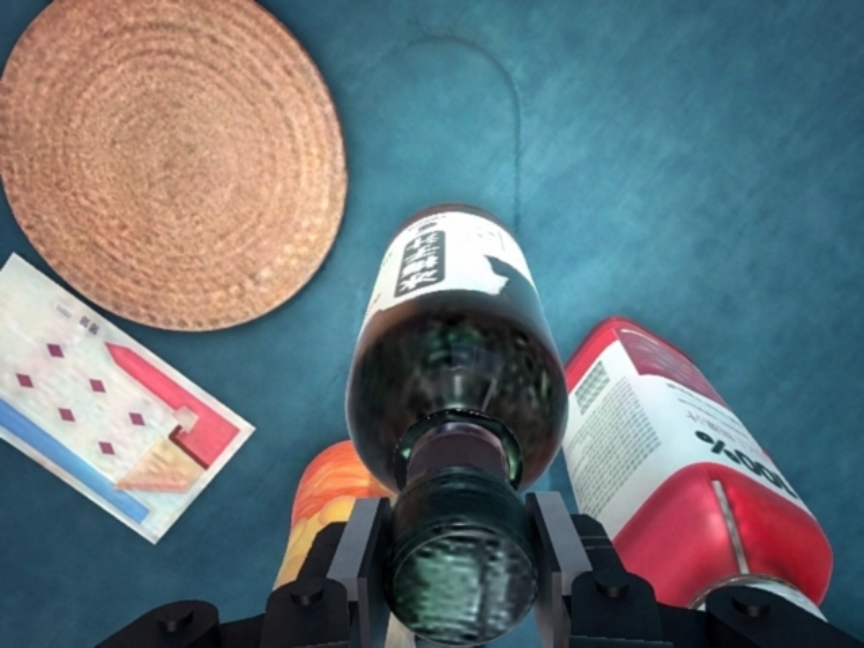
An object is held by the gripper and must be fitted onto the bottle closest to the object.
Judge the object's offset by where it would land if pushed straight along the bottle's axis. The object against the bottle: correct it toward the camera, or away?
away
